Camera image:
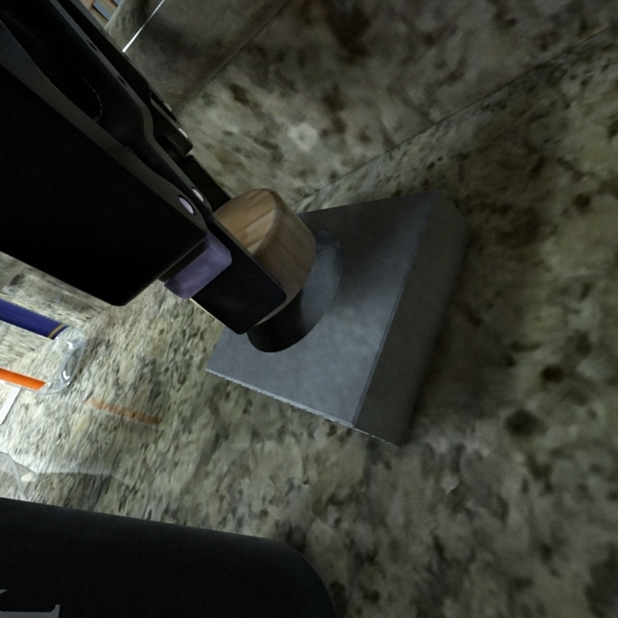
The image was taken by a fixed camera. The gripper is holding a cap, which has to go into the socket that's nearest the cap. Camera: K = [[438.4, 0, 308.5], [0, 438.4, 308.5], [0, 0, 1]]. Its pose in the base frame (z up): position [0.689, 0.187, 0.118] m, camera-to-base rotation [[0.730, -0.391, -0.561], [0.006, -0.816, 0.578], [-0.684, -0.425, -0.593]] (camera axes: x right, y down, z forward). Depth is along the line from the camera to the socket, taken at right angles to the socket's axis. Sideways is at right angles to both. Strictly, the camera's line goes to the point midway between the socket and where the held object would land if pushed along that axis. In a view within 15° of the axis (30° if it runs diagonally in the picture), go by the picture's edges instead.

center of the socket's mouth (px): (290, 288)
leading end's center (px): (264, 275)
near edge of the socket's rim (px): (326, 311)
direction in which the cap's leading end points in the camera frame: [0.56, 0.54, 0.62]
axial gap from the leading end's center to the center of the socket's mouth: 9.9 mm

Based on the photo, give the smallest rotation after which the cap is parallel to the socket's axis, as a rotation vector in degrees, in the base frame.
[4, -9, 0]

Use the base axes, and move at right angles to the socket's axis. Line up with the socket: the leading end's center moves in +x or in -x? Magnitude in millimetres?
4.3 mm +x

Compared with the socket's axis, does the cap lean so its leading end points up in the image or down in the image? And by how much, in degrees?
9.3° down

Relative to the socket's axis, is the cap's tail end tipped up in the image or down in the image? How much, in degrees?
9.3° up

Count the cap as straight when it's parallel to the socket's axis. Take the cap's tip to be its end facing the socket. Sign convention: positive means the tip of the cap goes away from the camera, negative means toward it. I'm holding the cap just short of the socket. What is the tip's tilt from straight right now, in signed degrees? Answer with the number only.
2.7

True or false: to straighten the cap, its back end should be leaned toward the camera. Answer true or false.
false

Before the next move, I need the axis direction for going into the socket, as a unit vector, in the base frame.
[0.00, 0.00, -1.00]

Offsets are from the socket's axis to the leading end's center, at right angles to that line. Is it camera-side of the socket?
No.

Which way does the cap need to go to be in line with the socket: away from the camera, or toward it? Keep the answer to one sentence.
It needs to go toward the camera.

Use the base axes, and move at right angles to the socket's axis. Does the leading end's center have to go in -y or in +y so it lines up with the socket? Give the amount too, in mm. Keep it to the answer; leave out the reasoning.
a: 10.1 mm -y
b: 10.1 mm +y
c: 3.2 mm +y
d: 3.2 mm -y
d
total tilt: 9.7°
